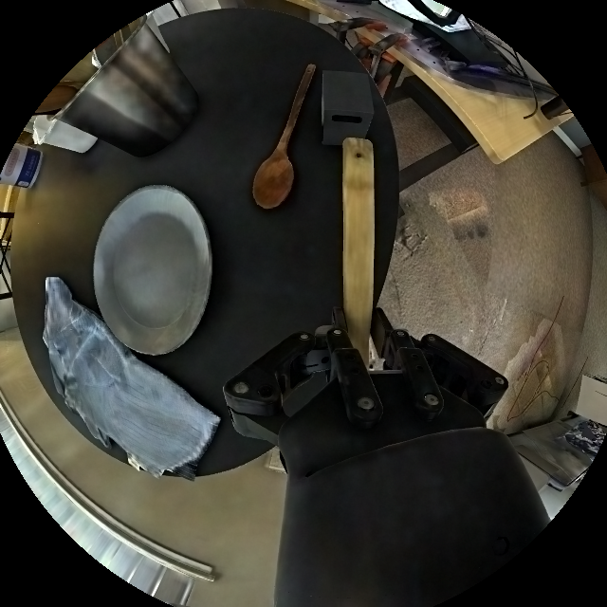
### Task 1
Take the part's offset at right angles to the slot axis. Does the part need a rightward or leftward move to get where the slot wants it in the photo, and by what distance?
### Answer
Leftward, 7.8 mm
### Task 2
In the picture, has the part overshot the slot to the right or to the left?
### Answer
It has overshot to the right.
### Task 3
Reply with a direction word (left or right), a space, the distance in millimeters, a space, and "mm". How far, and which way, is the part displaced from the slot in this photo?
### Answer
right 7.8 mm
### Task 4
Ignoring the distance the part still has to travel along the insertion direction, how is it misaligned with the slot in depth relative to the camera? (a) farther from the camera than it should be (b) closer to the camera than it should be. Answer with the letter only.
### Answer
b
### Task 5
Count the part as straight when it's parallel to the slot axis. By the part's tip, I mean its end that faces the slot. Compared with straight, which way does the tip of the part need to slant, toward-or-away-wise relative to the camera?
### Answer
Toward the camera
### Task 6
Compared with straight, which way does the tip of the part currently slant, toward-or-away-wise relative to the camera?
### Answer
Away from the camera
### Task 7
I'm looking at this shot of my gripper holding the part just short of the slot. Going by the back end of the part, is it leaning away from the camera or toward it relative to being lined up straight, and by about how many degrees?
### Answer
Toward the camera, 4°
